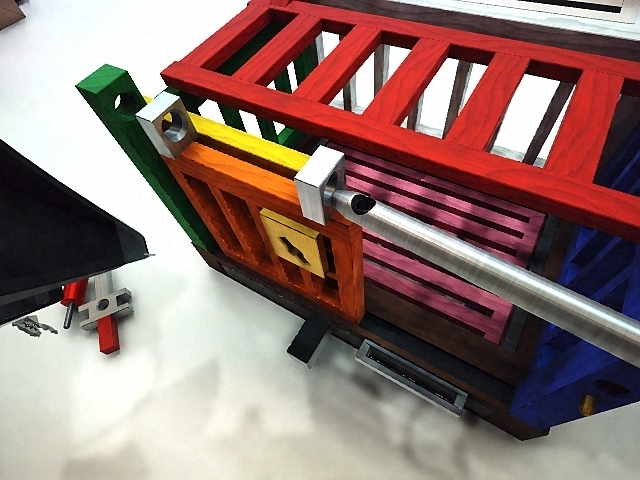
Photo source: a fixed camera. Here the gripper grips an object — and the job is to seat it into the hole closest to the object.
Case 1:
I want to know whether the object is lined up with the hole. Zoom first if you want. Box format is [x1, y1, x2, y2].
[290, 140, 410, 260]
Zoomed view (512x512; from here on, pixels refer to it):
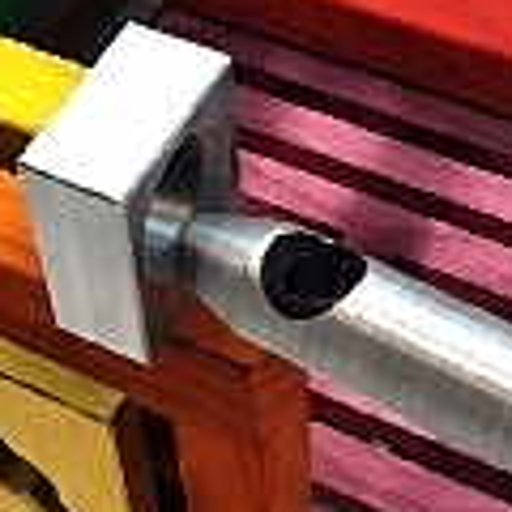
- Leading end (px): [191, 243]
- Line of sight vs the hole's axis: 67°
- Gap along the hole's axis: 1.3 mm
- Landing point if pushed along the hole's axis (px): [174, 236]
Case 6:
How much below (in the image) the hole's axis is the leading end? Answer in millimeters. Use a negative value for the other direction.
2.4
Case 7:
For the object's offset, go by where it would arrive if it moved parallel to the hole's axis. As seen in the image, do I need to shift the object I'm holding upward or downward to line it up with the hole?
upward
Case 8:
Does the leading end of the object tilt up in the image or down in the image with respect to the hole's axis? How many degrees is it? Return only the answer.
Up, 4°
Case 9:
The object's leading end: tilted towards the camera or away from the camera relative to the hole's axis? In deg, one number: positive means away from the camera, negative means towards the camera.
6
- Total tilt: 7°
